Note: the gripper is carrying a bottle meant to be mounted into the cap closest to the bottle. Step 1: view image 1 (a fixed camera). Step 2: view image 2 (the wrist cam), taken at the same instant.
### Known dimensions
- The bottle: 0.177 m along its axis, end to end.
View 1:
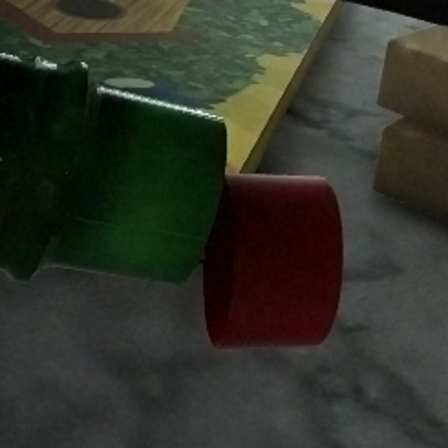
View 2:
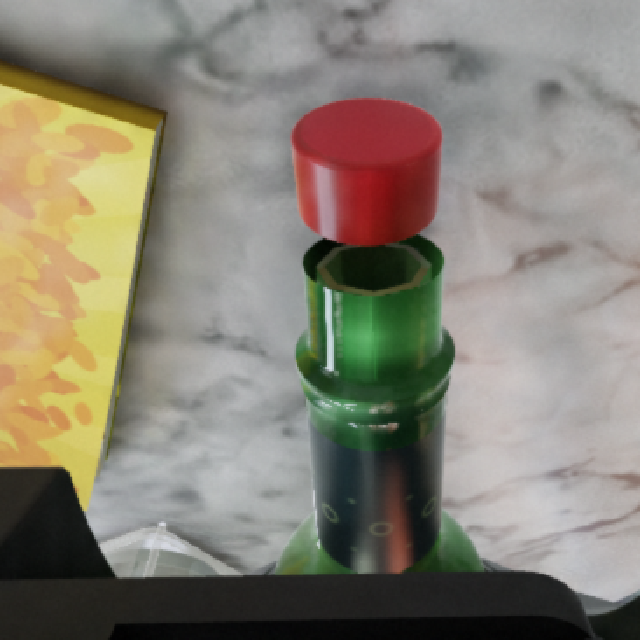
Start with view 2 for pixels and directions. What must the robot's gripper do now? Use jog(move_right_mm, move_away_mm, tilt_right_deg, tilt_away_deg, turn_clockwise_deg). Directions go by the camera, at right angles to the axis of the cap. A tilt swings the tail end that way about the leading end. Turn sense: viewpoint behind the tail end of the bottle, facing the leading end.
jog(-0.6, 9.6, 0, 12, 0)
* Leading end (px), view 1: [195, 198]
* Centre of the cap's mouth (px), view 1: [218, 261]
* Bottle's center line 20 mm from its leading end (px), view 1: [26, 164]
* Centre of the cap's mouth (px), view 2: [368, 202]
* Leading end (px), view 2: [373, 257]
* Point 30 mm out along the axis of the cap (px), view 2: [371, 326]
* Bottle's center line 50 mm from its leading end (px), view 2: [377, 484]
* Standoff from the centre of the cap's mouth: 4.1 mm
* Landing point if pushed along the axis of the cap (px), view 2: [373, 237]
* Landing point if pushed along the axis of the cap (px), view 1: [228, 199]
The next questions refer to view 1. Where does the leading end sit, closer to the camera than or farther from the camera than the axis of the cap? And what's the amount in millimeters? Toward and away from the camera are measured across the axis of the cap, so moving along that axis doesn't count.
Closer, 5.3 mm
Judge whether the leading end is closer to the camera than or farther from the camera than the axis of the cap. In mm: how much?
Closer, 5.3 mm
